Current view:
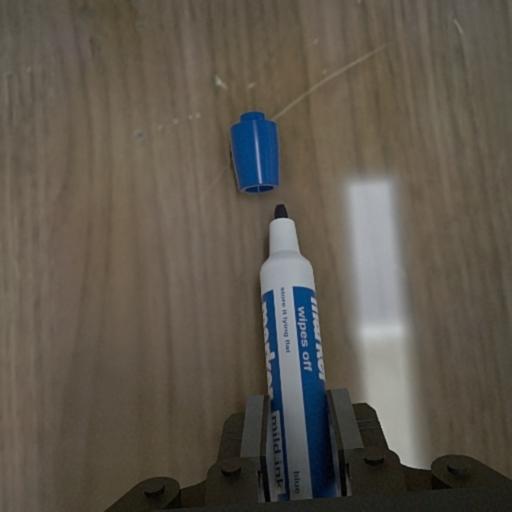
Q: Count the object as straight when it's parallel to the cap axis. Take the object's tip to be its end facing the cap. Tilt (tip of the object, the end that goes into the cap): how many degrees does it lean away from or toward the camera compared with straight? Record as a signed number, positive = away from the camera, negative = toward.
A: 18.1°
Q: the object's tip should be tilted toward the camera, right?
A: yes
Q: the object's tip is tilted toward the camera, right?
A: no
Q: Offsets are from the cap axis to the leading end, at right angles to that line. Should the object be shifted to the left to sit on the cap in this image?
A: Yes
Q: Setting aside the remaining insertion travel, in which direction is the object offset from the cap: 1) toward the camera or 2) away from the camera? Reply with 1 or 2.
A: 1
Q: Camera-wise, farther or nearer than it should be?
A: Nearer
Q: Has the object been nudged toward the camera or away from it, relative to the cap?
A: Toward it
